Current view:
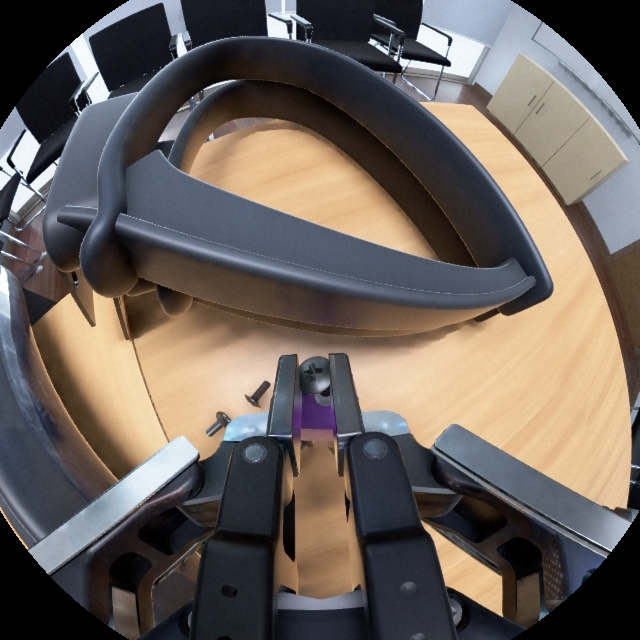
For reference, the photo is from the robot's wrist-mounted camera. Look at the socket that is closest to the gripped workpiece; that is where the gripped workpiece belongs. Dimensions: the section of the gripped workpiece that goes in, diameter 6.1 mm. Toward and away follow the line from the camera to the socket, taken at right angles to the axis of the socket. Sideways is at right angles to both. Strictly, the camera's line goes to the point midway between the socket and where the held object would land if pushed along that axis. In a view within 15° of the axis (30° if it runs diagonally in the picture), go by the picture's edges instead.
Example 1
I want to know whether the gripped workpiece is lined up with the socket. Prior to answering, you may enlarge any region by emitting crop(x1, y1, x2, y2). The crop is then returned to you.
crop(280, 370, 380, 470)
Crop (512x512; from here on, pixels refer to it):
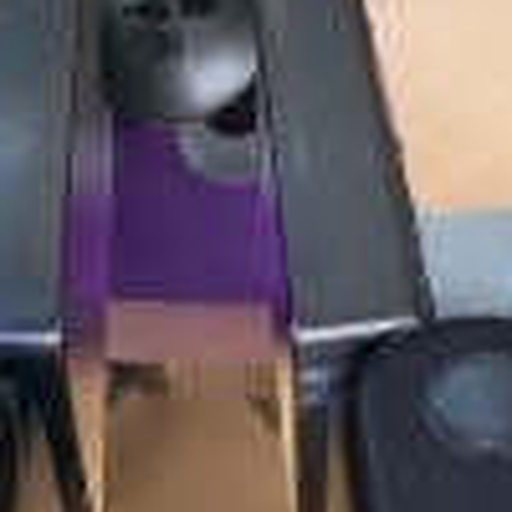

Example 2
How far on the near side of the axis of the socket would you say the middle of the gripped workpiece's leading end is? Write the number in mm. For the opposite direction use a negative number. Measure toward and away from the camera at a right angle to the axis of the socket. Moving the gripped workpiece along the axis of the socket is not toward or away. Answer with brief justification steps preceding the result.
Leading end at [243, 107], socket at [237, 124]
Gap along the axis ≈ 18.0 mm
Pushed straight in, it lands at [280, 180]
Its miss has a component of 69.2 px to the near side
Scale that way ≈ 9.79 px/mm
Offset = 69.2 / 9.79 = 7.1 mm
=> 7.1

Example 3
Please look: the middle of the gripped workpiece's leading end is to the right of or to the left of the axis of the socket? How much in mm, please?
right, 1.2 mm

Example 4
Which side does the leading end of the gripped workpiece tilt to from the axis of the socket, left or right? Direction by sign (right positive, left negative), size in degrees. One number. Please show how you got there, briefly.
Leading end at [243, 107]
10 mm back along its center line: [204, 58]
If it were straight, that would be at [218, 55]
The difference has a component of 14.1 px left
At about 13.64 px/mm, that's 14.1 / 13.64 = 1.0 mm
Its rear end leans asin(1.0 / 10) = 6° that way, so its leading end points right
=> 6

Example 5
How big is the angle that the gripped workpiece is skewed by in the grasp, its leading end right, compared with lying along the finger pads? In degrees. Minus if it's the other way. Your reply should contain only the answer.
17
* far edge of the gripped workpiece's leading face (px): [228, 76]
